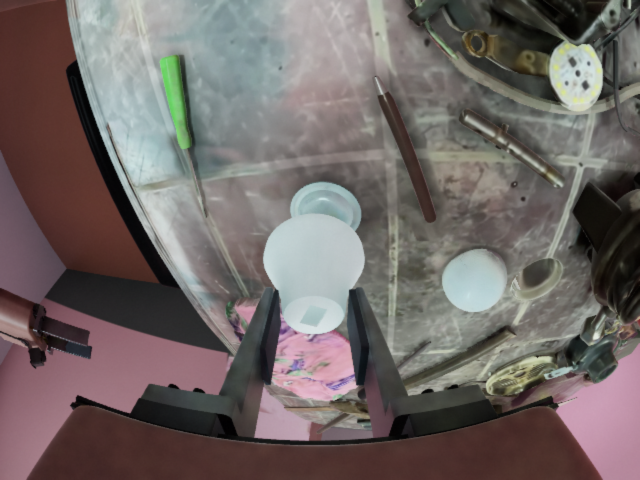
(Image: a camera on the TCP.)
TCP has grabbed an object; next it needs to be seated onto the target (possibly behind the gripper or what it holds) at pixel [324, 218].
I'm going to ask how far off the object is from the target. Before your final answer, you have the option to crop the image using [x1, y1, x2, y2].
[190, 140, 400, 350]
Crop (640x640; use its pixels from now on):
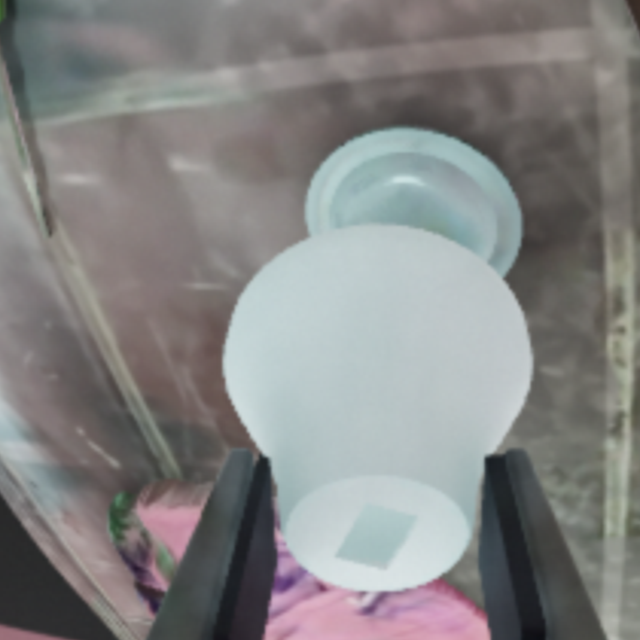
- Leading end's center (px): [377, 350]
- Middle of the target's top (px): [409, 239]
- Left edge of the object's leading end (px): [231, 327]
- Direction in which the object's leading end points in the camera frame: [-0.01, -0.57, 0.82]
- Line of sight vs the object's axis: 38°
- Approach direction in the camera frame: [0.16, -0.64, 0.75]
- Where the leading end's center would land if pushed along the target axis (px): [405, 241]

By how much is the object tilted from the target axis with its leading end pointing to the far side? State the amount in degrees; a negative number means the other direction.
7

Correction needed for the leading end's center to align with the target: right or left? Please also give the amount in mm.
0.6 mm right

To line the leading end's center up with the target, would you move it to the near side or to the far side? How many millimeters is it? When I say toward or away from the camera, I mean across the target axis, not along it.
0.9 mm to the near side
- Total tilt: 11°
